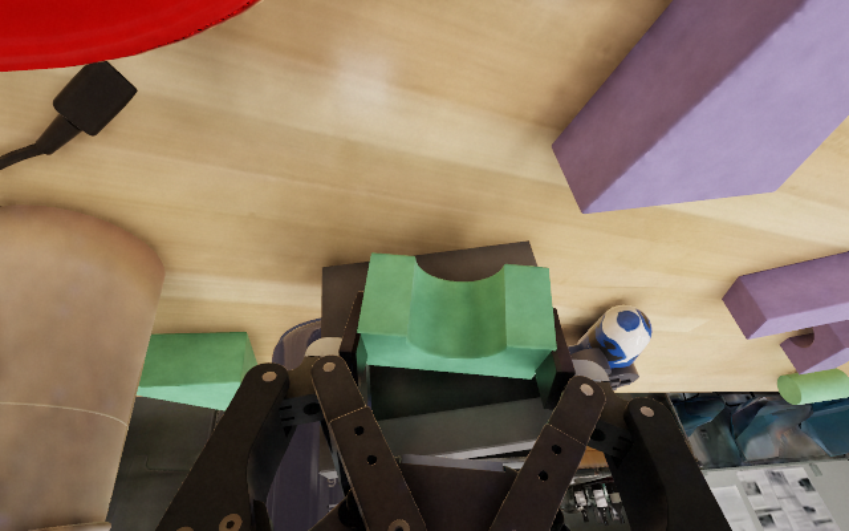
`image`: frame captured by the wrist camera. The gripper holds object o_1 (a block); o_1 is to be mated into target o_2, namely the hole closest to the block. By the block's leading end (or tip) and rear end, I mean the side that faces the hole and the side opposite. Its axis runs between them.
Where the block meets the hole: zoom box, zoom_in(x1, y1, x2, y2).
zoom_in(240, 141, 630, 531)
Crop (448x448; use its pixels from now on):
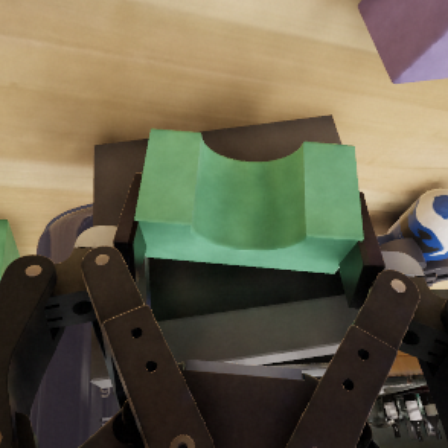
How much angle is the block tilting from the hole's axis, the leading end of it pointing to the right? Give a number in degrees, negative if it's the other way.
-4
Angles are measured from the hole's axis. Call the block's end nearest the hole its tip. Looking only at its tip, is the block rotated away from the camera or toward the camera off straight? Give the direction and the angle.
Away from the camera, 2°
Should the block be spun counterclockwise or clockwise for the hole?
Counterclockwise
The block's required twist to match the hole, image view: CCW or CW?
CCW
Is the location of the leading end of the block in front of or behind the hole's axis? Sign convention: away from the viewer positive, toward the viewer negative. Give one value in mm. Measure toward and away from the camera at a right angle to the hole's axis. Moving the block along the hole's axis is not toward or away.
+12.0
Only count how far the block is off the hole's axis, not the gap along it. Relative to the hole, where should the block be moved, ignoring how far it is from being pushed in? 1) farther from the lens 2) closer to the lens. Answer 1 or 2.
2
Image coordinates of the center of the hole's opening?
(242, 255)
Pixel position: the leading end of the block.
(241, 221)
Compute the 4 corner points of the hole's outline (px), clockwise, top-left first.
(142, 221), (324, 196), (353, 293), (147, 323)
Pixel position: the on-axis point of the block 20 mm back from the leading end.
(246, 200)
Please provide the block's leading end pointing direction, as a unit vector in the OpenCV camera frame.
[-0.03, 0.53, 0.85]
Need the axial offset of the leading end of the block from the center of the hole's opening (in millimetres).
5.7
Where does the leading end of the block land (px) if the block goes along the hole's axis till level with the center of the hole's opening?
(241, 227)
